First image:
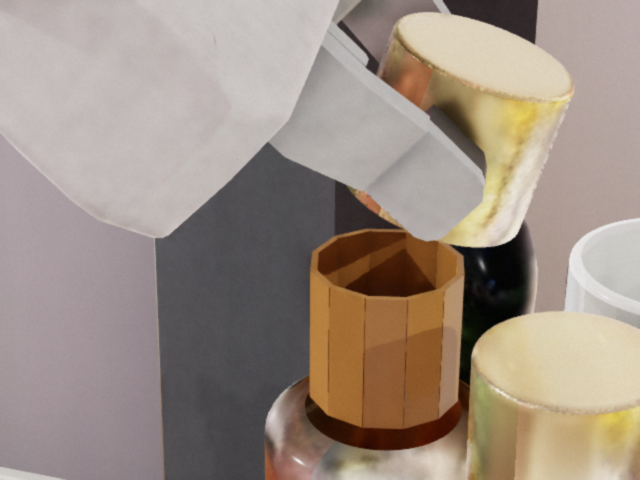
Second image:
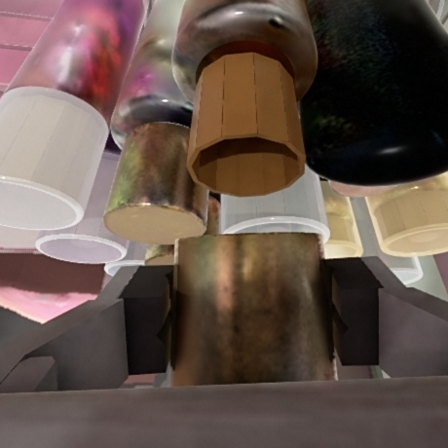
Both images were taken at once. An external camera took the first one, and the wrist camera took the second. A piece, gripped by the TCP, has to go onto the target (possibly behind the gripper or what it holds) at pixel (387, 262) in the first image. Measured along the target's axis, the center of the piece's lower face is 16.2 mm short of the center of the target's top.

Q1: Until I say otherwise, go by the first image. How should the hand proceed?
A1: Swing the piece's rear end 17 deg left, pivoting on its leading end. Shift the piece 0.0088 m left and 0.0007 m away from the camera. Then push it straight on.
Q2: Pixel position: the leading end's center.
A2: (430, 197)
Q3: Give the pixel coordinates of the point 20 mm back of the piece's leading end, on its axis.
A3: (461, 115)
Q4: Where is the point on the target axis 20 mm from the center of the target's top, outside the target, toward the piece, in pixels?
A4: (389, 178)
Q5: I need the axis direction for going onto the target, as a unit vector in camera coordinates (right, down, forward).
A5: [-0.01, 0.90, 0.44]
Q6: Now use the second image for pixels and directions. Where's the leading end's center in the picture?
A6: (249, 237)
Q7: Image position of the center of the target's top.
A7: (246, 170)
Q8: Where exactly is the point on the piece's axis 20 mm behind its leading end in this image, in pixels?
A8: (252, 320)
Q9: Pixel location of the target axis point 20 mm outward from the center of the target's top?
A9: (249, 239)
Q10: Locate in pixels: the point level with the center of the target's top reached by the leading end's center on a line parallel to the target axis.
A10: (247, 185)
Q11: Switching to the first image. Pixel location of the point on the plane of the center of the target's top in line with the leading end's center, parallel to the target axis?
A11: (427, 265)
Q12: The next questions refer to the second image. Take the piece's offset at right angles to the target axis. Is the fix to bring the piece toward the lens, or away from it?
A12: Toward the lens, 8.9 mm.
